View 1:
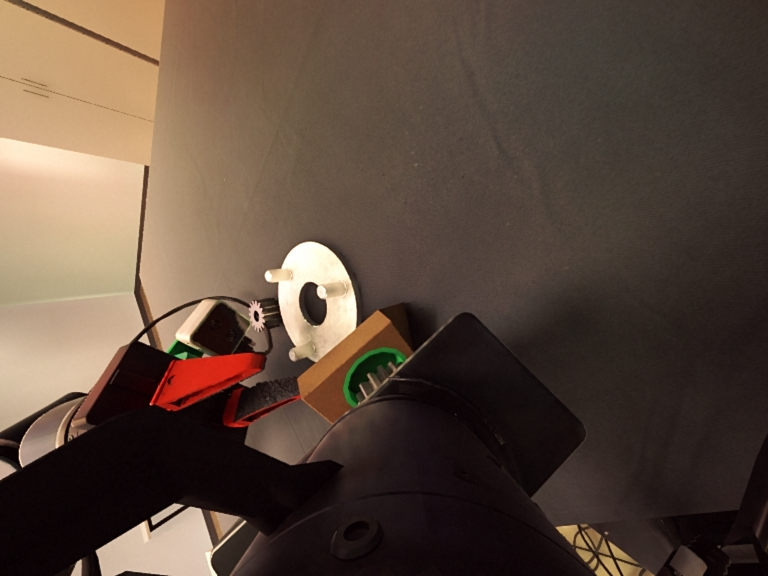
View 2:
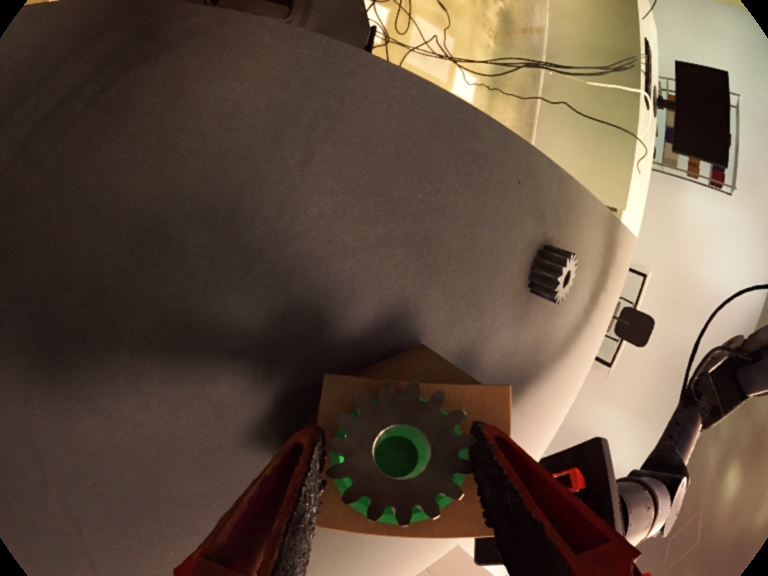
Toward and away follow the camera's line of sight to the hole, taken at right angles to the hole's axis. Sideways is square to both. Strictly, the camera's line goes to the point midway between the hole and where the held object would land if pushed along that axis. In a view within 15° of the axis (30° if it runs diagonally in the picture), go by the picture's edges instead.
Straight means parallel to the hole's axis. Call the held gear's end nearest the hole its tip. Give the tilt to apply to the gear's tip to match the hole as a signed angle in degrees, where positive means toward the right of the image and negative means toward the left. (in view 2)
+3.0°

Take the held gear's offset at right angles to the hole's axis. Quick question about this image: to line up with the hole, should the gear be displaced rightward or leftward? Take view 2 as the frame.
It should be displaced rightward.

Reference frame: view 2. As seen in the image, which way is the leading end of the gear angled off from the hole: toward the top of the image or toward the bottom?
bottom

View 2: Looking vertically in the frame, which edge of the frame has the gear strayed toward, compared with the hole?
The top edge
